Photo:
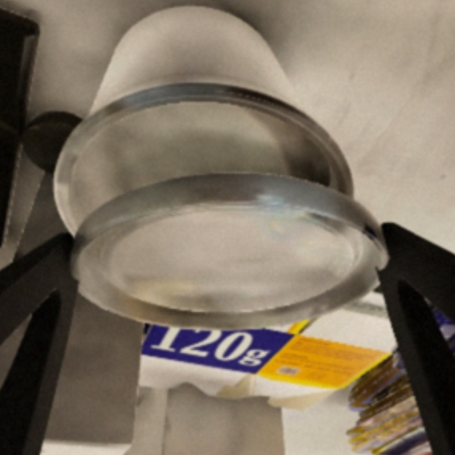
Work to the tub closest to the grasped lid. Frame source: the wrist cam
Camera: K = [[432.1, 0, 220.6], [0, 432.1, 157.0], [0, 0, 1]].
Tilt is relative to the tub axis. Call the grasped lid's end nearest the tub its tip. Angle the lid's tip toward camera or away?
away
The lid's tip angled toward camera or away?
toward
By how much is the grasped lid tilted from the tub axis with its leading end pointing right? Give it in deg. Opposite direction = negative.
-2
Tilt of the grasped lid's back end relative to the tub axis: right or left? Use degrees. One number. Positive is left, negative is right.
-2
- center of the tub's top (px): (204, 213)
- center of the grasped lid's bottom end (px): (228, 257)
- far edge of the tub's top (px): (204, 293)
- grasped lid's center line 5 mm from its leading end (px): (228, 274)
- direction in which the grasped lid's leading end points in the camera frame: [-0.02, -0.79, 0.62]
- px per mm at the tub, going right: 3.2
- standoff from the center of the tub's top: 15.6 mm
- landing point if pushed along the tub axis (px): (228, 216)
